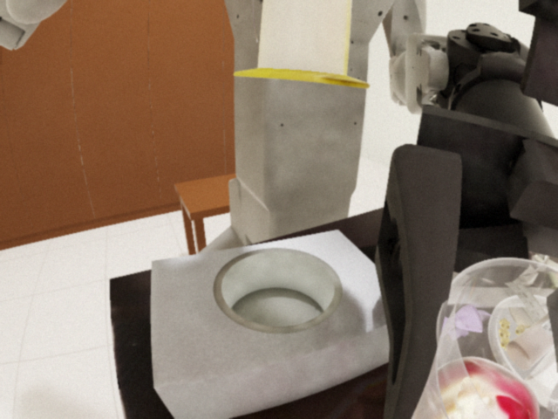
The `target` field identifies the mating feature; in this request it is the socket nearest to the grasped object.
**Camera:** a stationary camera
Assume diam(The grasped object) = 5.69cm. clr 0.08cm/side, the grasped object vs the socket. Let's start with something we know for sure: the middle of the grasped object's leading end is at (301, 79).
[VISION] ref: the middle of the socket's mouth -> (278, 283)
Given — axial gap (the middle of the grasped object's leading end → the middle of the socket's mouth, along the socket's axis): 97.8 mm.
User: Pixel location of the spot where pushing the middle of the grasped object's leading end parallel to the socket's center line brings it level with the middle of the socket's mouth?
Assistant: (292, 270)

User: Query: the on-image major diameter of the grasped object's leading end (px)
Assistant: 137

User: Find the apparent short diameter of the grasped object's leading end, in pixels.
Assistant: 4

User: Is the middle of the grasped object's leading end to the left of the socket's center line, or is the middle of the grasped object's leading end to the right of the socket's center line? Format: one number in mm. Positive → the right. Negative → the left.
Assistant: 7.3

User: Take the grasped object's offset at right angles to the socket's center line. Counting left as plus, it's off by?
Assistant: -7.3 mm

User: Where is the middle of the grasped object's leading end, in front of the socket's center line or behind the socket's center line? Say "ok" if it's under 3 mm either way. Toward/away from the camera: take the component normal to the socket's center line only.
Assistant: Behind

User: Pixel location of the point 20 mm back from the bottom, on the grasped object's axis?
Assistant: (305, 34)

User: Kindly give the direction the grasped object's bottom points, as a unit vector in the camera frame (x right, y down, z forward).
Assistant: [-0.07, 0.89, 0.46]

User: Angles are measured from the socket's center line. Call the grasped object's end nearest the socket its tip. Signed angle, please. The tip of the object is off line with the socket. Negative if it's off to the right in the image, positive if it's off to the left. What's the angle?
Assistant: 3°
